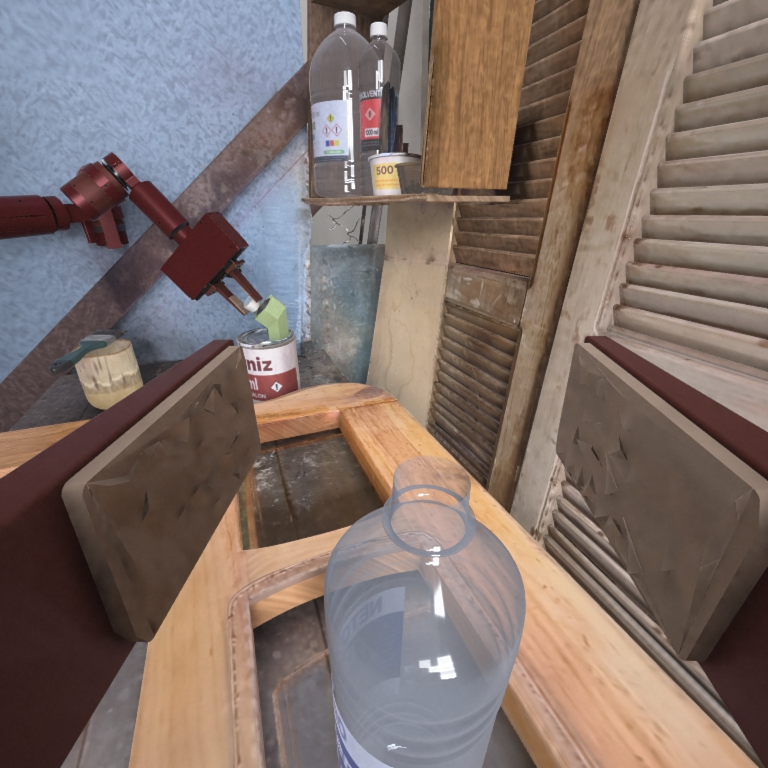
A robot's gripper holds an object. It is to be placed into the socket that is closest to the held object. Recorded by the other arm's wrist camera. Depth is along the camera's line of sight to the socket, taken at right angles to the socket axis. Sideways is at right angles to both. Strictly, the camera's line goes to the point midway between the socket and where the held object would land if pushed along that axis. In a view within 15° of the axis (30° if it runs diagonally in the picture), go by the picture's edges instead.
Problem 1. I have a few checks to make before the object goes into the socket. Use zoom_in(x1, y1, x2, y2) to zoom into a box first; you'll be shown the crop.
zoom_in(210, 240, 310, 340)
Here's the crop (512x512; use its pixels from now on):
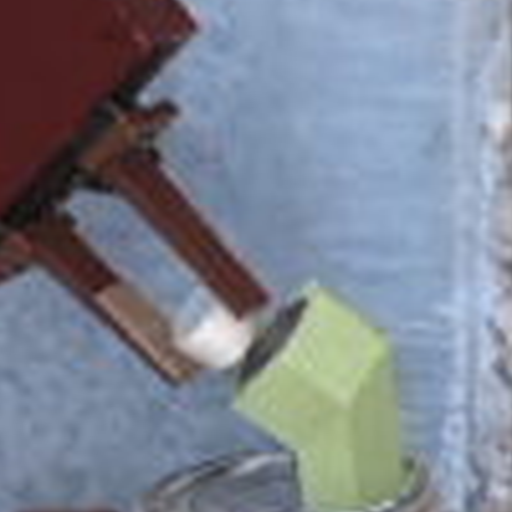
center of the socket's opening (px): x=272, y=340
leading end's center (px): x=235, y=337
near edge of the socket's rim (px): x=280, y=346
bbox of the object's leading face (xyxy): [210, 300, 262, 373]
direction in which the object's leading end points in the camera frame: [0.64, 0.42, 0.64]
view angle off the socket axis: 78°
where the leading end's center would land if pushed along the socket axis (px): x=252, y=349

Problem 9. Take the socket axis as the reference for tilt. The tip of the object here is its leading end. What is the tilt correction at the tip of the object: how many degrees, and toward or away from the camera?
8° toward the camera
